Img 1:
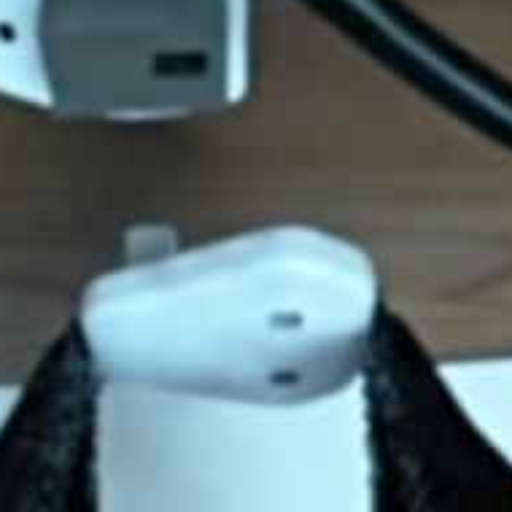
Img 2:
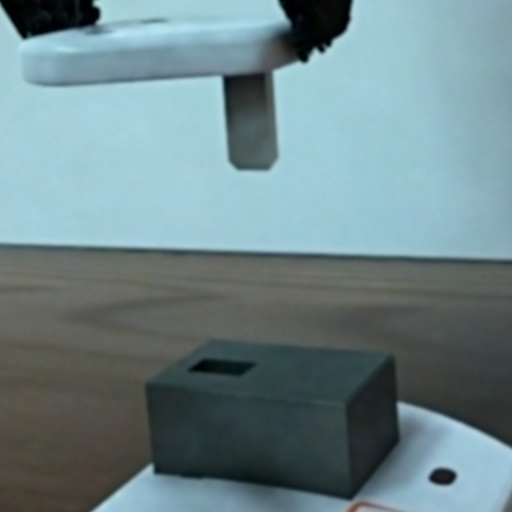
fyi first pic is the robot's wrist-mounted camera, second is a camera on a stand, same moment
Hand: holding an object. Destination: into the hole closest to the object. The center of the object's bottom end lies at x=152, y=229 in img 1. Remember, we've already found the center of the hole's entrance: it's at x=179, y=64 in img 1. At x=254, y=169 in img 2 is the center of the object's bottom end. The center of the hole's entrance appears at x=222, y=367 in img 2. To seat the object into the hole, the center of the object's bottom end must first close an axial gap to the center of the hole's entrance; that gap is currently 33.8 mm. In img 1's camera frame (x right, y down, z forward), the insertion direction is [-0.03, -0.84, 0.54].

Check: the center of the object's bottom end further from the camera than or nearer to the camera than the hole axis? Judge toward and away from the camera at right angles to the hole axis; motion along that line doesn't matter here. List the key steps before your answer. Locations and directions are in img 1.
Img 1: leading end at x=152, y=229, hole at x=179, y=64
Img 2: leading end at x=254, y=169, hole at x=222, y=367
Let g be the gap along the axis, d the offset away from img 1's camera, and s the offset to the right in img 1
s ≈ -5.5 mm
In img 1 it looks 28.8 mm out along the axis: 0.7 g + 0.71 d + 0.02 s = 28.8
In img 2 it looks 33.0 mm out along the axis: 0.95 g + 0.28 d + 0.17 s = 33.0
Solving: g = 33.4 mm, d = 7.8 mm
Answer: further
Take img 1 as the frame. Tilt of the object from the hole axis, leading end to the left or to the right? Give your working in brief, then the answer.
Leading end at x=152, y=229
20 mm back along its center line: x=147, y=327
If it were straight, that would be at x=152, y=329
The difference has a component of 4.5 px to the left
At about 6.08 px/mm, that's 4.5 / 6.08 = 0.7 mm
Its tail end leans asin(0.7 / 20) = 2° that way, so its leading end points to the right
Answer: right
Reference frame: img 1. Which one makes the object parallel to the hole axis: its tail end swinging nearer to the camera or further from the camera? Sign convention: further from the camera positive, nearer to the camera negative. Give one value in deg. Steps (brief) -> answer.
If it were straight, the object would be seen about 56° from end-on
It's seen about 53° from end-on
Its tail end leans 56 - 53 = 3° nearer to the camera, so its leading end points further from the camera
Answer: 3
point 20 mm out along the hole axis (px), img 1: x=181, y=142
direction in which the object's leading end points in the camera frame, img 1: [0.00, -0.82, 0.58]
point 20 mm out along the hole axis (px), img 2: x=212, y=255
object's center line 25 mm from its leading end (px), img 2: x=244, y=24
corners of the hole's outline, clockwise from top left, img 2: x=185, y=371, x=204, y=358, x=258, y=363, x=241, y=376
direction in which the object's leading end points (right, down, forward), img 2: [0.07, 0.97, 0.22]
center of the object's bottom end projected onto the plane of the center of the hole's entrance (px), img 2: x=268, y=356
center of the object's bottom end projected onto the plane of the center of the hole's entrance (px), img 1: x=152, y=90
